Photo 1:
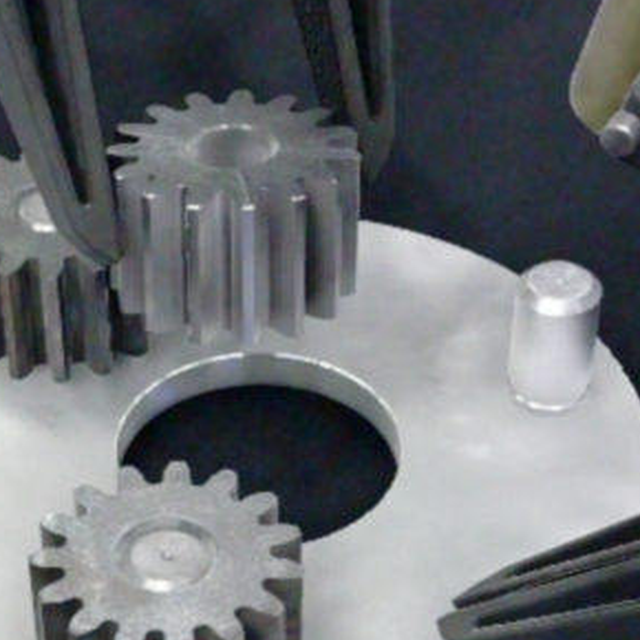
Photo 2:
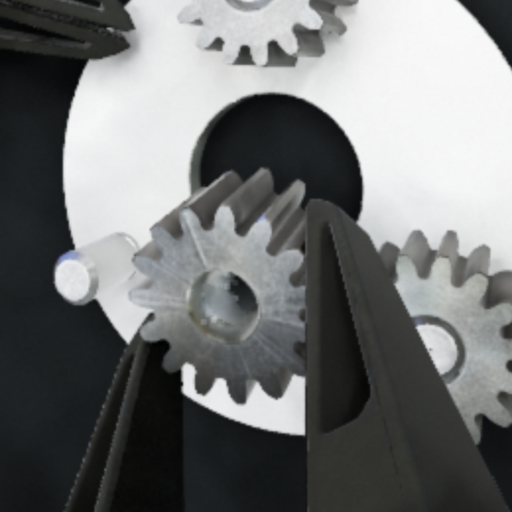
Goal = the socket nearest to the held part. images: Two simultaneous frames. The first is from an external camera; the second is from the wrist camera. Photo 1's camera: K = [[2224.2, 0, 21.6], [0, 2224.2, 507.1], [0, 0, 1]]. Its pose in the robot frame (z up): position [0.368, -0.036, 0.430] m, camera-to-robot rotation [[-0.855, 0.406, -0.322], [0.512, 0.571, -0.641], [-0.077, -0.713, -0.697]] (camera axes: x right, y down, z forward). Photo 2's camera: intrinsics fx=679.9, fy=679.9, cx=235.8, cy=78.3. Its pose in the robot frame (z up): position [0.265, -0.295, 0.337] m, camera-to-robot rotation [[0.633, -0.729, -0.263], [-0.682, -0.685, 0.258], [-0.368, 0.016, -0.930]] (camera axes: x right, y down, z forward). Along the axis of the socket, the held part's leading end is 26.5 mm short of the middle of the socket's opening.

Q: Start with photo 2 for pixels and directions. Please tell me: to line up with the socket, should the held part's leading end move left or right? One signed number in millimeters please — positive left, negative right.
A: 6.6

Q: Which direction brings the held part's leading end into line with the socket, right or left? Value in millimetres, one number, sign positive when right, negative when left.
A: -6.6

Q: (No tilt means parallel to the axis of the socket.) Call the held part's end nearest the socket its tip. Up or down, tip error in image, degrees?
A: Up 8°

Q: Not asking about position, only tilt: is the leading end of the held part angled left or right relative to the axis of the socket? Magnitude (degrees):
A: 2° left

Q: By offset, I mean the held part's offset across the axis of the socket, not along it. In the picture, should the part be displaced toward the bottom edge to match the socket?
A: No

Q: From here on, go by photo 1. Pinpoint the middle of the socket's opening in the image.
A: (257, 446)

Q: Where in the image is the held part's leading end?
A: (233, 282)

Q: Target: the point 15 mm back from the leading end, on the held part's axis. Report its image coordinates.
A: (232, 205)

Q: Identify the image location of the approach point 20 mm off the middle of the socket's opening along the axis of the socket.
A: (257, 360)

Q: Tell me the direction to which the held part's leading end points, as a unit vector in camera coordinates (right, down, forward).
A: [0.07, 0.80, 0.59]

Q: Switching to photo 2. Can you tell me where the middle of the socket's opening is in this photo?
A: (271, 184)

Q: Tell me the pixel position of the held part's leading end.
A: (262, 255)

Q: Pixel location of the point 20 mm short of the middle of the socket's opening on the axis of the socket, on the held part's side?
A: (245, 197)

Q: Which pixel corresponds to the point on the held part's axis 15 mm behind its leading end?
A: (240, 282)

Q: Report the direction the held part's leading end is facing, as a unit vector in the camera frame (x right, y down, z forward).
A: [0.34, -0.15, 0.93]

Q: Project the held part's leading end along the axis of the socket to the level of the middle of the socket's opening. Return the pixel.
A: (294, 229)

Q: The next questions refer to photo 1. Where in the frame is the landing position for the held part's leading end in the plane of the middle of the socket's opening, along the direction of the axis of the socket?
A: (235, 397)

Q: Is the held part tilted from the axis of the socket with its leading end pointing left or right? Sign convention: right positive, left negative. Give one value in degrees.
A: 0
